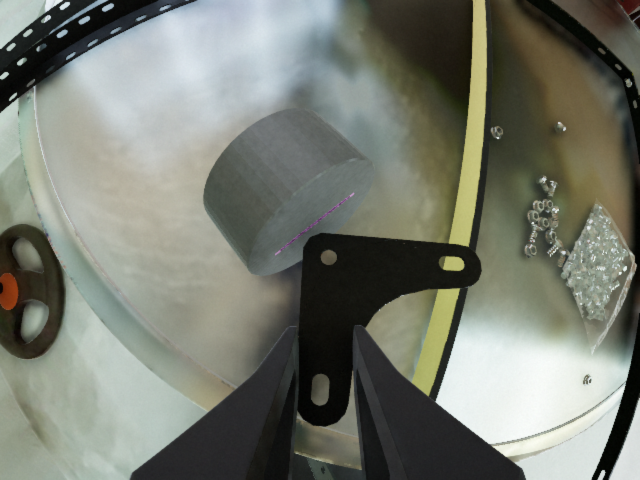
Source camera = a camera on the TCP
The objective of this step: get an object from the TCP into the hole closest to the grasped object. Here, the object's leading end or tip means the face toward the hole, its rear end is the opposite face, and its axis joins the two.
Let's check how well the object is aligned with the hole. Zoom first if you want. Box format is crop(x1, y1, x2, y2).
crop(150, 110, 440, 400)
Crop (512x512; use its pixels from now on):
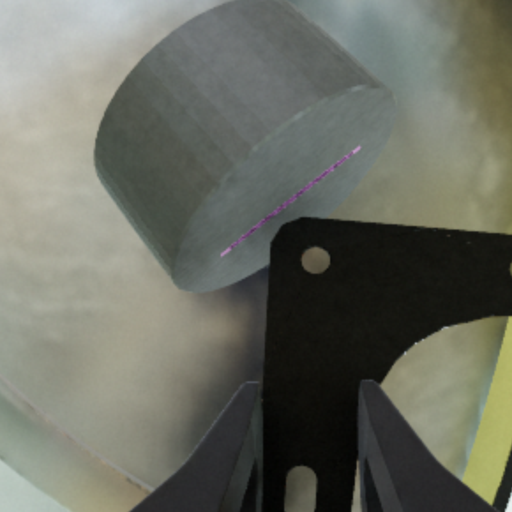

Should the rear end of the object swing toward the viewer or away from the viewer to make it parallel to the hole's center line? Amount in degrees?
1.9° away

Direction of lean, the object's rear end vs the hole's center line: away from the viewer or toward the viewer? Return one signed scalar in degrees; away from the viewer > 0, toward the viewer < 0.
-1.9

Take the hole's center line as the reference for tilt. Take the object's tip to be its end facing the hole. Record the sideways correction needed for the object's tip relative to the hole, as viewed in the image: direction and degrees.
Right, 2.2°

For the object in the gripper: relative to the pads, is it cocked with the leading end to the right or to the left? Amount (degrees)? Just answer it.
40.6° left
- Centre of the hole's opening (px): (292, 198)
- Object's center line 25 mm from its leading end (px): (357, 304)
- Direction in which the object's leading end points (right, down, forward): [-0.66, -0.69, 0.31]
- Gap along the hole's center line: 3.0 mm
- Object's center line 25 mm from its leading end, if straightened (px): (354, 307)
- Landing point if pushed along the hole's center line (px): (274, 215)
